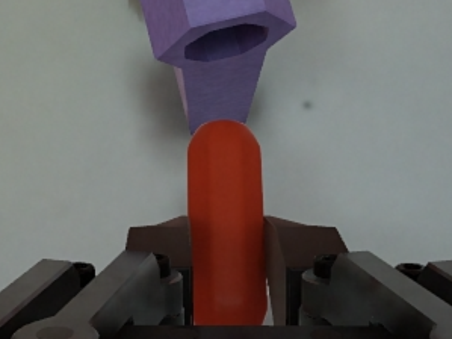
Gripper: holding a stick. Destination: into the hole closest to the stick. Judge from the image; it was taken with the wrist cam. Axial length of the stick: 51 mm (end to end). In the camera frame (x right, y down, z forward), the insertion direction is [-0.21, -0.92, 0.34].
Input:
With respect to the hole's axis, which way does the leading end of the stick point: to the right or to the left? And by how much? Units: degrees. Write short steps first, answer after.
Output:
Leading end at x=222, y=129
30 mm back along its center line: x=226, y=248
If it were straight, that would be at x=254, y=248
The difference has a component of 27.3 px to the left
At about 4.29 px/mm, that's 27.3 / 4.29 = 6.4 mm
Its back end leans asin(6.4 / 30) = 12° that way, so its leading end points to the right
=> 12 degrees right

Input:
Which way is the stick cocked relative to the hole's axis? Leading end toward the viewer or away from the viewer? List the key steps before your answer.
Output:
If it were straight, the stick would be seen about 75° from end-on
It's seen about 67° from end-on
Its back end leans 75 - 67 = 8° toward the viewer, so its leading end points away from the viewer
=> away

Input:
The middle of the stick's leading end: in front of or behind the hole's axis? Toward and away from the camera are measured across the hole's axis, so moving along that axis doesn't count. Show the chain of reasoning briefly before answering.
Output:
Leading end at x=222, y=129, hole at x=226, y=43
Gap along the axis ≈ 16.7 mm
Pushed straight in, it lands at x=206, y=66
Its miss has a component of 17.5 px away from the viewer
Scale that way ≈ 1.37 px/mm
Offset = 17.5 / 1.37 = 12.8 mm
=> behind
